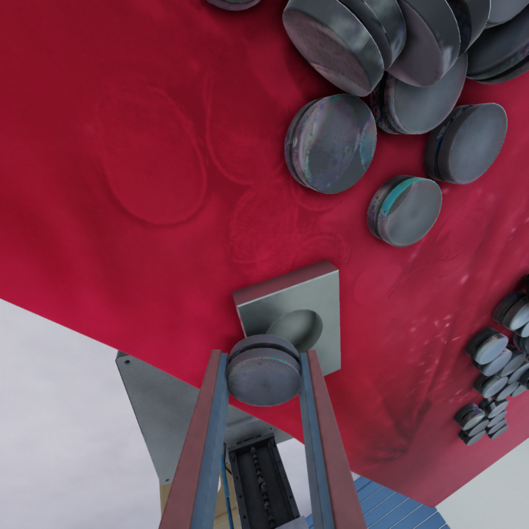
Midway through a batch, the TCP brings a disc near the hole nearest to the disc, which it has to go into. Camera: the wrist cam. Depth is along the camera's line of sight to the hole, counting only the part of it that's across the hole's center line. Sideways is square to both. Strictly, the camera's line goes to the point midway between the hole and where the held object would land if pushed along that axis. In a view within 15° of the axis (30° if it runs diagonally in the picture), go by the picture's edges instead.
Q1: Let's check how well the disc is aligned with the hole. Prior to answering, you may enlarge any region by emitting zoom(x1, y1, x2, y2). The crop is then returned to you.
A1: zoom(120, 210, 370, 460)
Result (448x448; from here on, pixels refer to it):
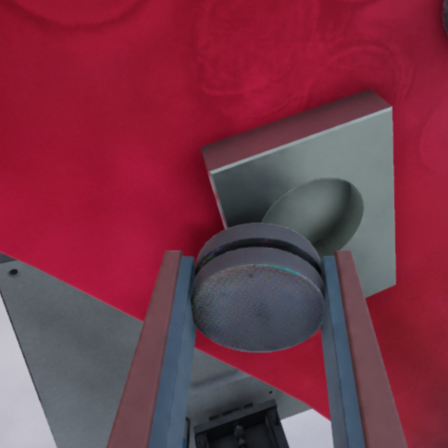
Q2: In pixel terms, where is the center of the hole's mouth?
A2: [312, 225]
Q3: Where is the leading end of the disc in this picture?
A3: [258, 268]
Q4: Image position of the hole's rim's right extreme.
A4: [362, 197]
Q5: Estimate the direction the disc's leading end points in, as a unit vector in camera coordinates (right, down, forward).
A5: [0.01, -0.48, 0.88]
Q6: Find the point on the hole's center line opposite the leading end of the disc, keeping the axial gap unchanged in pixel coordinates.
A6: [326, 248]
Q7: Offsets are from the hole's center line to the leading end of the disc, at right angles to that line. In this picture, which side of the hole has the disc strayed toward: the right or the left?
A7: It has strayed toward the left.
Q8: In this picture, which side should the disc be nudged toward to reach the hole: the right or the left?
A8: It should be nudged toward the right.
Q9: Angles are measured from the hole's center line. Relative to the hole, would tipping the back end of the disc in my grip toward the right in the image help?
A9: Yes
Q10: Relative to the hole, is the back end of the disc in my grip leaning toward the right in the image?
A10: No
